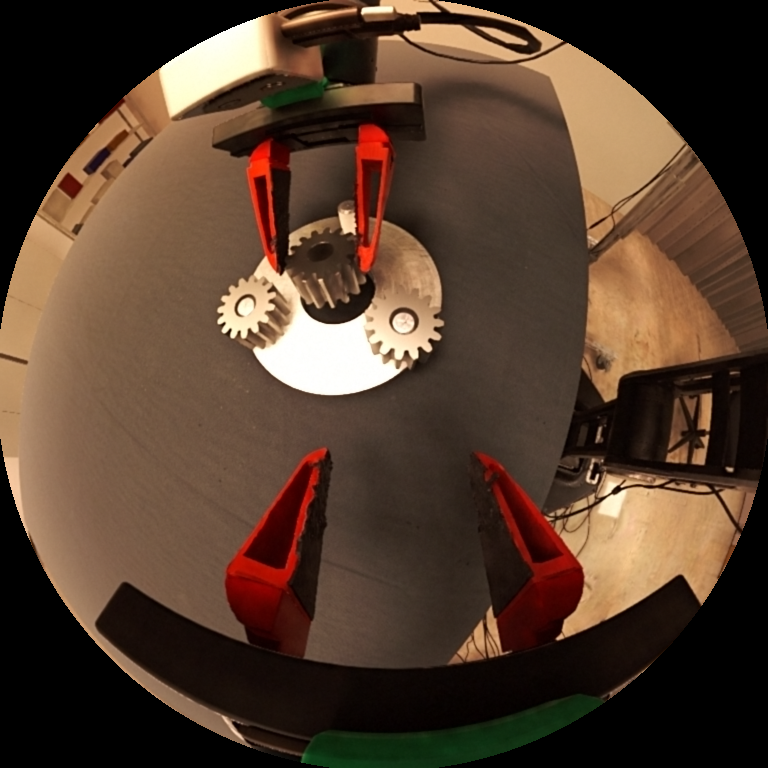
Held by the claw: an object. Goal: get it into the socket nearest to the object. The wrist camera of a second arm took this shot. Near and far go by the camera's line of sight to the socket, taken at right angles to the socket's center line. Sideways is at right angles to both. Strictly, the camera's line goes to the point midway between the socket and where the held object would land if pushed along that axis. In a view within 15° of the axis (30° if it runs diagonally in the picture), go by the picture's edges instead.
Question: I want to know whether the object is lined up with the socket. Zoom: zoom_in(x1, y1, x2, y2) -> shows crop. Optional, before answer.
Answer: zoom_in(260, 230, 390, 360)
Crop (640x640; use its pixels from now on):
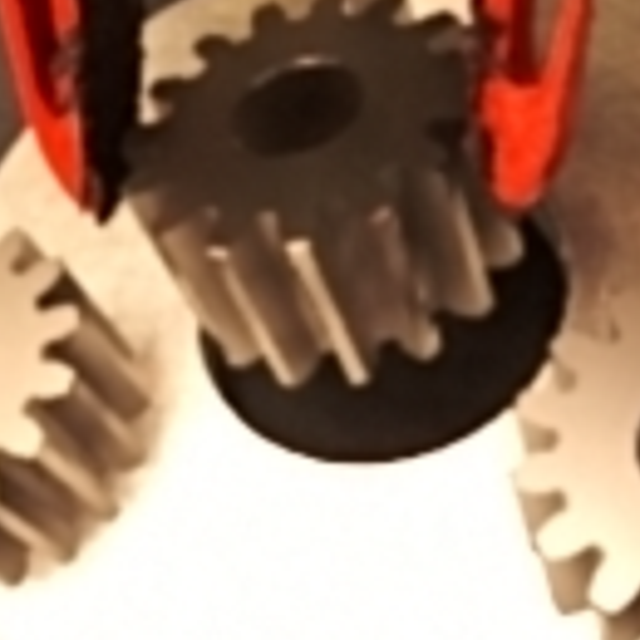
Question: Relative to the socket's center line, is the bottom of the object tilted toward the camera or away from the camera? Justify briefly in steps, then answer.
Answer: If it were straight, the object would be seen about 33° from end-on
It's seen about 43° from end-on
Its top leans 43 - 33 = 10° away from the camera, so its bottom points toward the camera
Answer: toward
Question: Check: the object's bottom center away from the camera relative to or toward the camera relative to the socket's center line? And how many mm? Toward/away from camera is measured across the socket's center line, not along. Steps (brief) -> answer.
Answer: Bottom at (354, 248), socket at (378, 294)
Gap along the axis ≈ 14.2 mm
Pushed straight in, it lands at (375, 301)
Its miss has a component of 5.4 px toward the camera
Scale that way ≈ 6.29 px/mm
Offset = 5.4 / 6.29 = 0.9 mm
Answer: toward, 0.9 mm
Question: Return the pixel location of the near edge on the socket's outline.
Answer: (441, 453)
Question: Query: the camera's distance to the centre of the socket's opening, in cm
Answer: 18.0 cm
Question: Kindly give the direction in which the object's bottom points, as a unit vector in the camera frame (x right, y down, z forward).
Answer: [0.09, 0.30, 0.95]
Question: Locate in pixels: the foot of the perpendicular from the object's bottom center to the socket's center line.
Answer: (357, 240)
